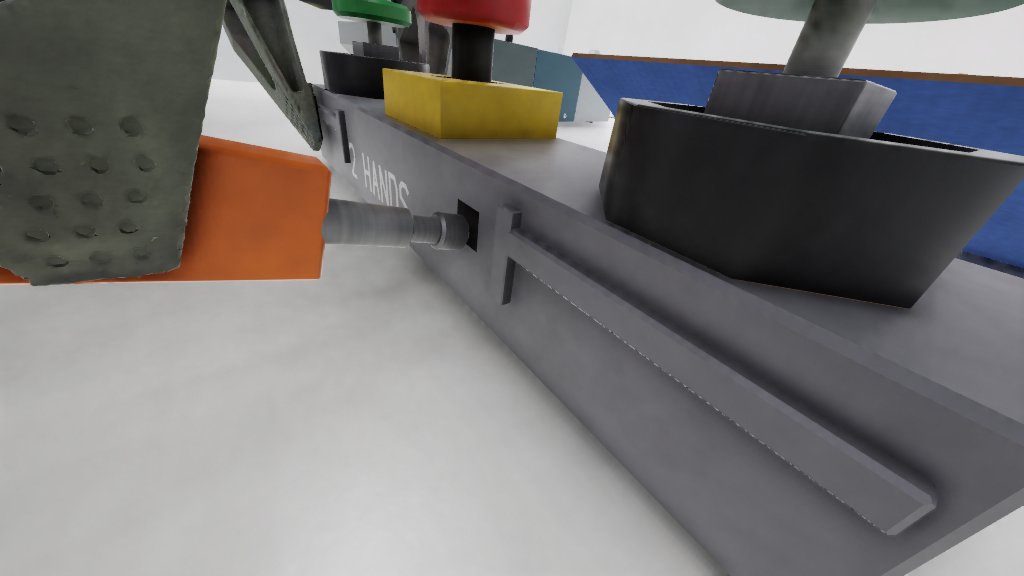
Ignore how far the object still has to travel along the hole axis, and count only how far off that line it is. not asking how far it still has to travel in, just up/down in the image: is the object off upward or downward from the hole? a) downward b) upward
a

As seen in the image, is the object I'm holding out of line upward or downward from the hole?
downward

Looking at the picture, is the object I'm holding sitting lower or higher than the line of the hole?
lower

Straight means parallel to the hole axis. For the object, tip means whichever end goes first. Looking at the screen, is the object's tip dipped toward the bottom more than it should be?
Yes

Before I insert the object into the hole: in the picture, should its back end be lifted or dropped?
Dropped

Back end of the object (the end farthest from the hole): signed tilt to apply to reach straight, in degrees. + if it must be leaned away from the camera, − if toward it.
7.0°

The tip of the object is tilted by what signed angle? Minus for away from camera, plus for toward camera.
-7.0°

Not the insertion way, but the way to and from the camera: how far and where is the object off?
1.1 mm too far from the camera
